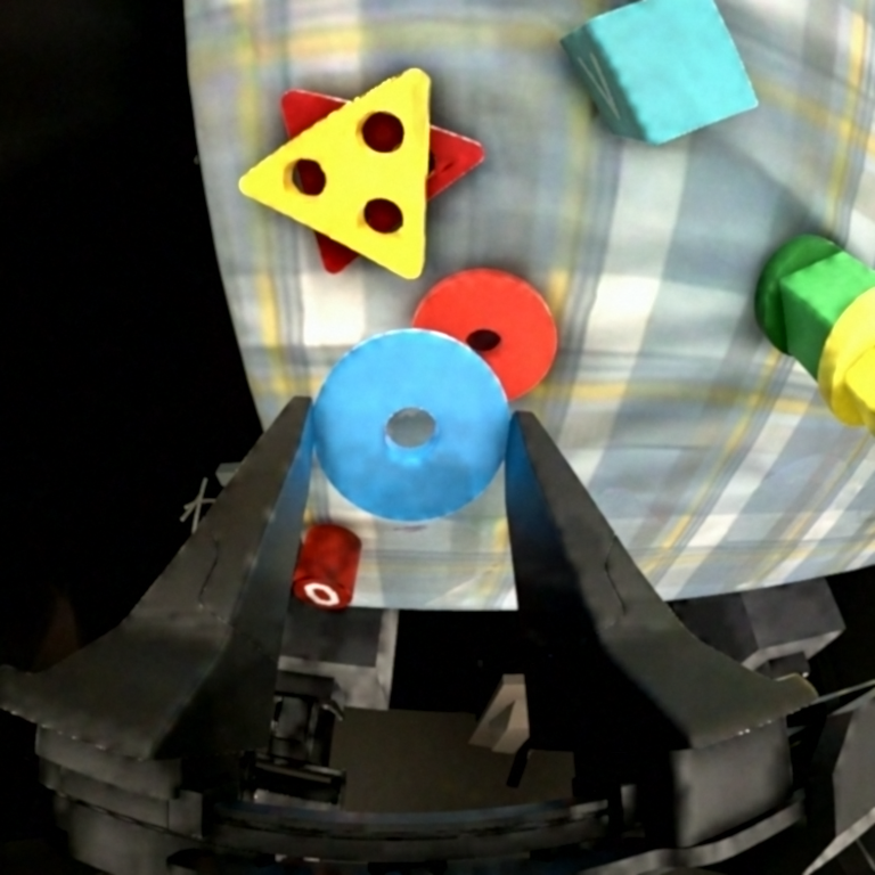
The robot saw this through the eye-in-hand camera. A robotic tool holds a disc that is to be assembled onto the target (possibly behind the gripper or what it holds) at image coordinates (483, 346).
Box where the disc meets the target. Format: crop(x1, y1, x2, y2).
crop(220, 190, 630, 600)
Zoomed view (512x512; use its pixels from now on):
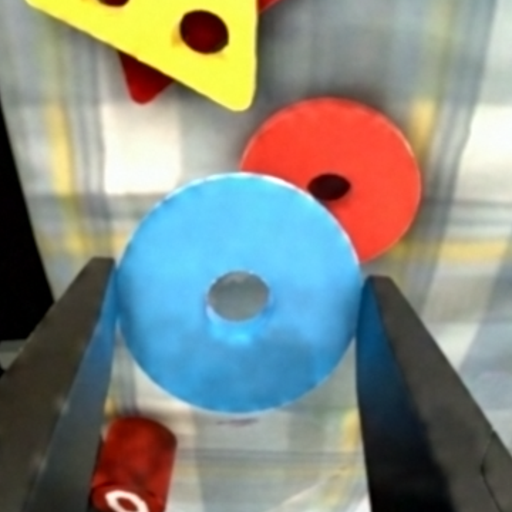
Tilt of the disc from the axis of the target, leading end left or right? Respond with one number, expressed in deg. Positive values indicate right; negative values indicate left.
-7
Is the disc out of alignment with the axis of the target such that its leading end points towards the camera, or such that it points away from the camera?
away
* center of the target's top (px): (329, 195)
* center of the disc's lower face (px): (237, 291)
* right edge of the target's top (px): (419, 200)
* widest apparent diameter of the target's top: 183 px
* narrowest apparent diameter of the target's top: 158 px
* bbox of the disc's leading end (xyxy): [121, 173, 352, 396]
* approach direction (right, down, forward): [0.05, -0.65, 0.76]
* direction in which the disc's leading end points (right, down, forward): [-0.09, -0.32, 0.94]
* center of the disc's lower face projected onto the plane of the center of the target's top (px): (252, 193)
